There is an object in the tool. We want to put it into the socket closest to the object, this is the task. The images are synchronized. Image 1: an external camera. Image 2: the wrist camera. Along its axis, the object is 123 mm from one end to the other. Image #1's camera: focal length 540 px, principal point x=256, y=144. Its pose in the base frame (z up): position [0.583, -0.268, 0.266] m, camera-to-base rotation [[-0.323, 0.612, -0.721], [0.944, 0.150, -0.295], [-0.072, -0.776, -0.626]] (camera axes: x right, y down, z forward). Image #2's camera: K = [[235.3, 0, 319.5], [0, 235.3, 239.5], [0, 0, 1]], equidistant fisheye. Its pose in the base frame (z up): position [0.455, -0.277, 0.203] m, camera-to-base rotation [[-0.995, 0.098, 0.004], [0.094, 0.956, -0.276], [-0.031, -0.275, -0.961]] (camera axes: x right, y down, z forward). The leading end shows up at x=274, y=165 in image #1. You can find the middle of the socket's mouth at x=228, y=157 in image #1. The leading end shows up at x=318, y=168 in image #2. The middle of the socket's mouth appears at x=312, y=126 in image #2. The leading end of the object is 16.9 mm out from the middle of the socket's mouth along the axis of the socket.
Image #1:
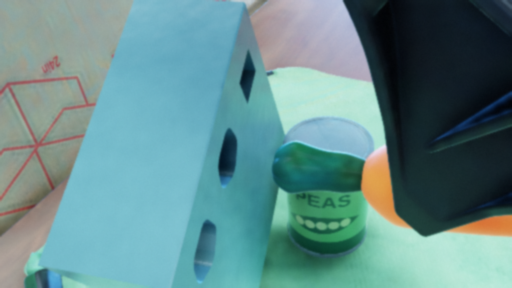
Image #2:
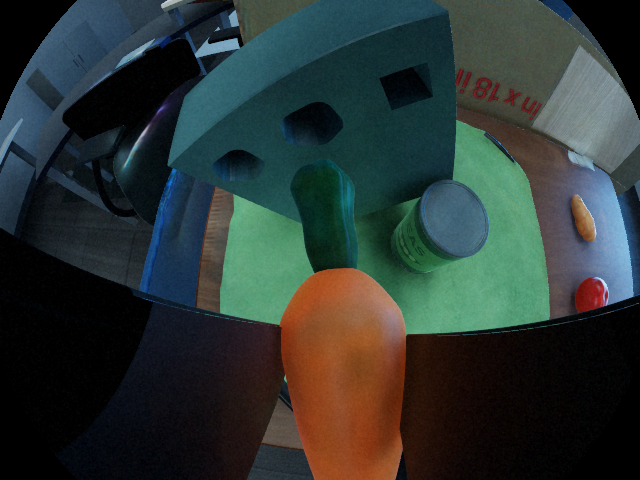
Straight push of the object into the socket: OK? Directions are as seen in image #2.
No. Swing the object's rear end 3° away from the viewer, pivoting on its leading end. Then push it straight in.

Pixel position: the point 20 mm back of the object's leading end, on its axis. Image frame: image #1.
x=333, y=171

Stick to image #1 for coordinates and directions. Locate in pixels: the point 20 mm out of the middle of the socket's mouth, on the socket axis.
x=284, y=164

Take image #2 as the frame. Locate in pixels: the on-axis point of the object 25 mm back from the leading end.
x=331, y=252

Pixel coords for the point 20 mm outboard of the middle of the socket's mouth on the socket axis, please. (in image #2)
x=322, y=177

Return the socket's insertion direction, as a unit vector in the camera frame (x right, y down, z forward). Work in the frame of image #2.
[-0.16, -0.95, 0.28]

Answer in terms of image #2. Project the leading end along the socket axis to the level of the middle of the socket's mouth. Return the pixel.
x=310, y=127

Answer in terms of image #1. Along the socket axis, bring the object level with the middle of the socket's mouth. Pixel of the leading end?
x=227, y=159

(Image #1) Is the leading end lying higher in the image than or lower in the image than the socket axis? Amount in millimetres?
0.7 mm lower

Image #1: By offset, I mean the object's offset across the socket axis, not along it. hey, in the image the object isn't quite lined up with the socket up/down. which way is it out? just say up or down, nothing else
down

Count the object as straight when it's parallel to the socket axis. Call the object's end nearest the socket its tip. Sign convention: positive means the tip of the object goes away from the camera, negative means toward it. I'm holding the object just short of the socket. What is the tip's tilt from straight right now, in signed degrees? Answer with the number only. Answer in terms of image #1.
3

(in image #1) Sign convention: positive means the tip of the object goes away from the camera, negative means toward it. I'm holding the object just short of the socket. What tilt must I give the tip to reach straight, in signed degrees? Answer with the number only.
-3
